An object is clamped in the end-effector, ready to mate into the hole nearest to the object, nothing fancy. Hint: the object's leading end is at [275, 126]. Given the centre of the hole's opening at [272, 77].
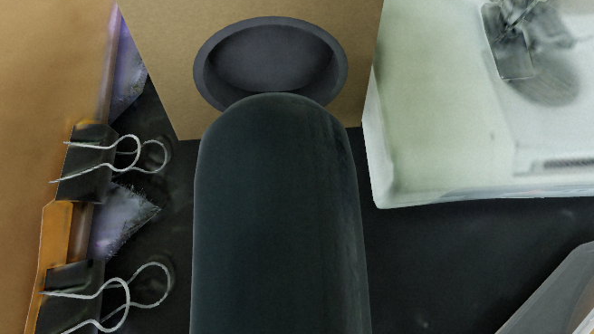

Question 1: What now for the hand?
Move the object 6.3 mm nearer to the camera. Then guide it straight in.
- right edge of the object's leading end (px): [330, 123]

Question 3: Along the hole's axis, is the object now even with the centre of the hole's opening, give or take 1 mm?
no
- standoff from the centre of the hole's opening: 19.0 mm
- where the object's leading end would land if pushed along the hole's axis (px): [273, 88]
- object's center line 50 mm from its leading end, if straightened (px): [279, 274]
